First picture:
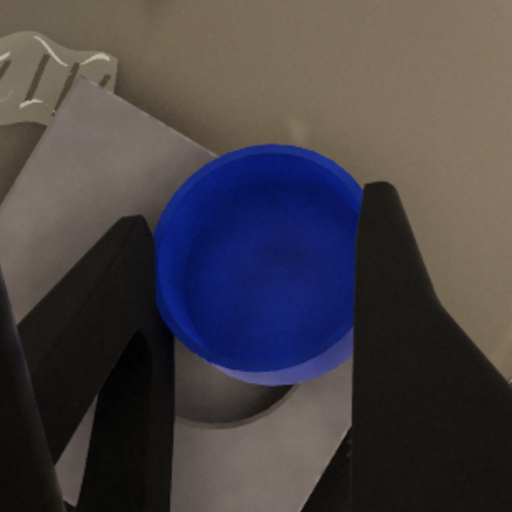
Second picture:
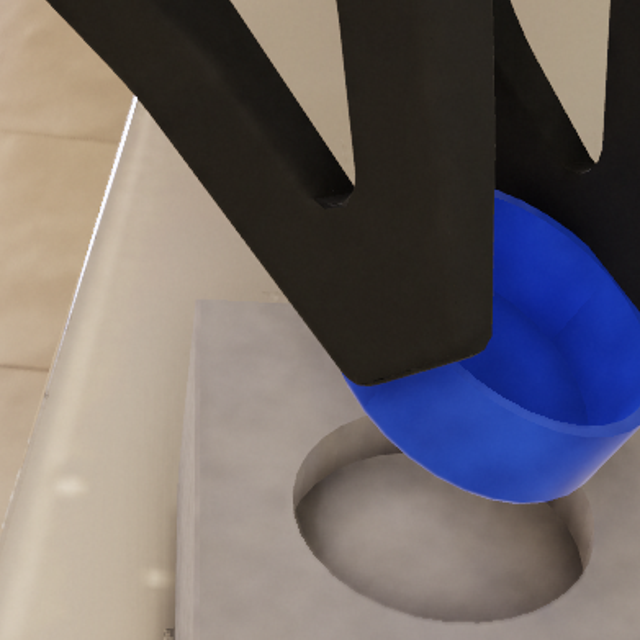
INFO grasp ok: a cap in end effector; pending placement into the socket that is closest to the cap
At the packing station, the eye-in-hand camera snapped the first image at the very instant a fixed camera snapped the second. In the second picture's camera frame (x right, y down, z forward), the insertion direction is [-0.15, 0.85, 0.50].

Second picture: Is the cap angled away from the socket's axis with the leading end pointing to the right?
No
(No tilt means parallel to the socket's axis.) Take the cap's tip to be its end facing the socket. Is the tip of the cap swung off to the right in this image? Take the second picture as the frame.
No.
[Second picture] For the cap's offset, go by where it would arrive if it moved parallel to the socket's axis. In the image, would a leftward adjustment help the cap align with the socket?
No
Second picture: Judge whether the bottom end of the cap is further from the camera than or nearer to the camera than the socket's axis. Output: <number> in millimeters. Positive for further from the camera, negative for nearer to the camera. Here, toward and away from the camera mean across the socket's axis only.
-12.0
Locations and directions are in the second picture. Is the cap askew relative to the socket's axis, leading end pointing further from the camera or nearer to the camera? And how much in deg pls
2 deg further
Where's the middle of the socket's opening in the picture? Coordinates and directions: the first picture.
[215, 326]
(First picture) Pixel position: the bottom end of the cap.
[281, 279]
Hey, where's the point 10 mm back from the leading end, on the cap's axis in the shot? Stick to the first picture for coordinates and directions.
[264, 257]
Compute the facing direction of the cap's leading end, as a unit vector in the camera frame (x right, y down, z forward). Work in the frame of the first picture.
[0.22, 0.29, 0.93]
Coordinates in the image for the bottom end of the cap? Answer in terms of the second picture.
[461, 379]
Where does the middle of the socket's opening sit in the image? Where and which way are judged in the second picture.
[444, 507]
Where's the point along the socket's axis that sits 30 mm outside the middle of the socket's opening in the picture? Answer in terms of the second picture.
[491, 276]
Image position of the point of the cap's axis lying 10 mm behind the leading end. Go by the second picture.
[519, 309]
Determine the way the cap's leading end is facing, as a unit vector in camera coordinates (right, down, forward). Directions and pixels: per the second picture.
[-0.52, 0.70, 0.50]
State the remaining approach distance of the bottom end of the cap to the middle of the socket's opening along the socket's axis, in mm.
26.4 mm
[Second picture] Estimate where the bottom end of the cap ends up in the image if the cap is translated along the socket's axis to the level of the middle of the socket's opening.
[420, 587]
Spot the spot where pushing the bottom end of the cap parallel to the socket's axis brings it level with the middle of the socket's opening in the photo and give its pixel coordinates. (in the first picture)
[274, 274]
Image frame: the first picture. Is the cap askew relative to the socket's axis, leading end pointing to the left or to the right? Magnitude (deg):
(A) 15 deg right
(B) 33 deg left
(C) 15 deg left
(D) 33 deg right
A
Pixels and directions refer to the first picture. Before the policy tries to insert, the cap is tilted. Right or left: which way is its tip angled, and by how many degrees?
Right, 15 degrees
